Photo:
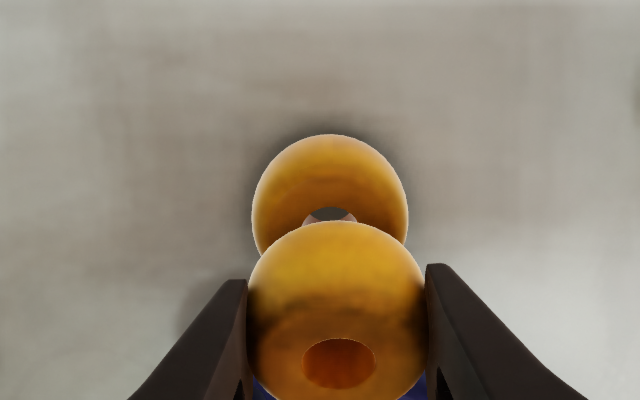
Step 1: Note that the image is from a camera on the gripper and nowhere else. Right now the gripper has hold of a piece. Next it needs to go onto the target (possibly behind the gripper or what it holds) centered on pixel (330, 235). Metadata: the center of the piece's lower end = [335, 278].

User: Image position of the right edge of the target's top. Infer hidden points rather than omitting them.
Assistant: [403, 232]
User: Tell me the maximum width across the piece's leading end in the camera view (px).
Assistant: 159
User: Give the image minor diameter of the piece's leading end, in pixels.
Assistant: 119
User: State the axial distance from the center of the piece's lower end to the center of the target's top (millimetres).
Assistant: 11
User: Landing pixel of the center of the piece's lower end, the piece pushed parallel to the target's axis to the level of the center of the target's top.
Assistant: [334, 250]
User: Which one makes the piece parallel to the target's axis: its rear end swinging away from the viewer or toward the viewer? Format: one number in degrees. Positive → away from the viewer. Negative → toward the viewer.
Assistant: -14
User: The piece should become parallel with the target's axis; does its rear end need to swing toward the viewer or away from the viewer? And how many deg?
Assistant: 14° toward
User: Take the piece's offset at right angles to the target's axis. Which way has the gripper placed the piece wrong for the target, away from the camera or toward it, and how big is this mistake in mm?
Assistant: Away from the camera, 3 mm.
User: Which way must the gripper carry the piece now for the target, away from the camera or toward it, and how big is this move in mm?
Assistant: Toward the camera, 3 mm.
